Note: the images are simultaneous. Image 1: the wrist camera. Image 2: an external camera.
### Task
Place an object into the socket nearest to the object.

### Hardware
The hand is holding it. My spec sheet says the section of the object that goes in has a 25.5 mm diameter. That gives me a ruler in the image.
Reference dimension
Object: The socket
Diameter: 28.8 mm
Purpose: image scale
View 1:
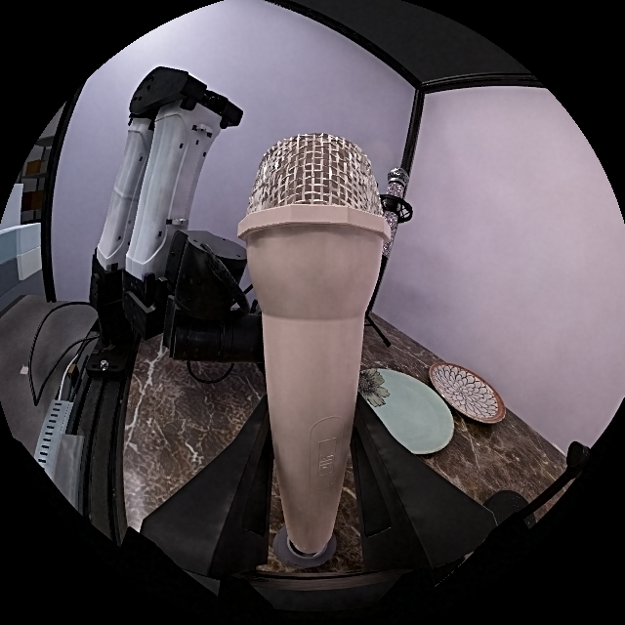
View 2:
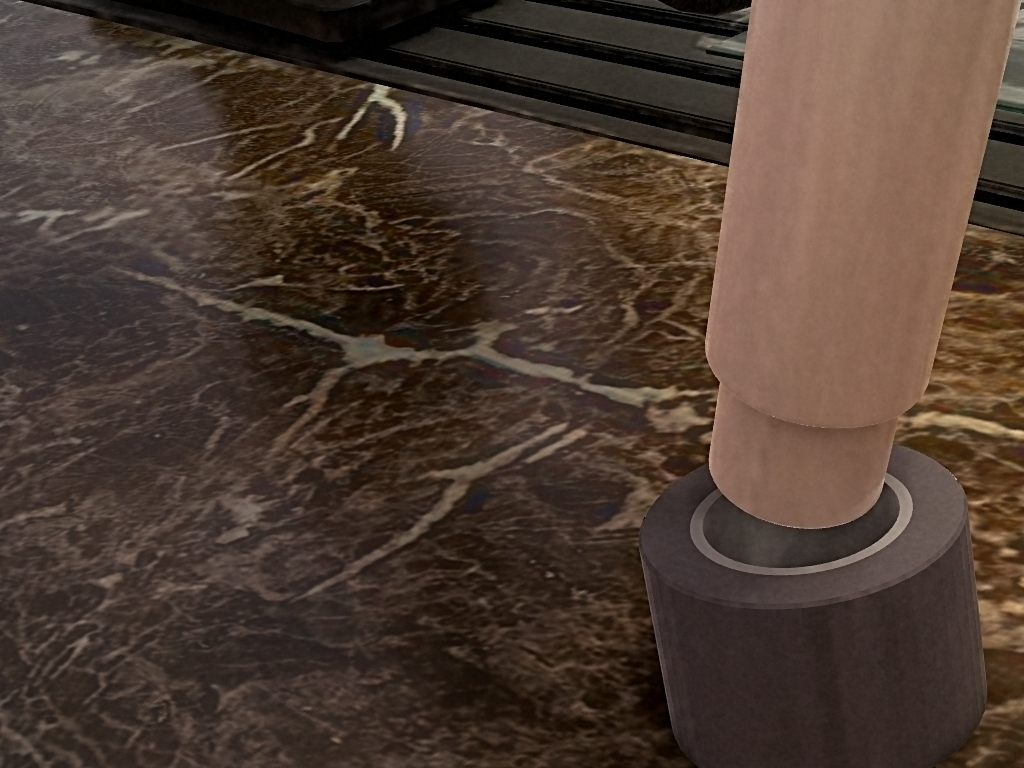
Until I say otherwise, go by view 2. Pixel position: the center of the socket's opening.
(800, 515)
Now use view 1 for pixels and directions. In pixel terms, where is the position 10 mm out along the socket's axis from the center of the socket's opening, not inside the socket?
(310, 539)
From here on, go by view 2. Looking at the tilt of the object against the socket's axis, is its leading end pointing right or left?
left
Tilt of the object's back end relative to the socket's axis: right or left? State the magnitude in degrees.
right, 15 degrees
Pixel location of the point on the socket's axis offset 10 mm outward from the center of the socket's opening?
(791, 455)
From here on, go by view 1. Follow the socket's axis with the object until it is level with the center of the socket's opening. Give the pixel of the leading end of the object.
(307, 541)
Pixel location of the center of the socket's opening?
(307, 541)
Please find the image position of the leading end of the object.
(309, 540)
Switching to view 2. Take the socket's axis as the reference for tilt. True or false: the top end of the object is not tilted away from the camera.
True
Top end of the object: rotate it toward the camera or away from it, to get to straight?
Away
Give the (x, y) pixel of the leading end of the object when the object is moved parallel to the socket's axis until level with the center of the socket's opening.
(799, 514)
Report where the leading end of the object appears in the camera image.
(794, 476)
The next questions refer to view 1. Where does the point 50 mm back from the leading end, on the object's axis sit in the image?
(310, 513)
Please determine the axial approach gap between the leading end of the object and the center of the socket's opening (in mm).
6.4 mm
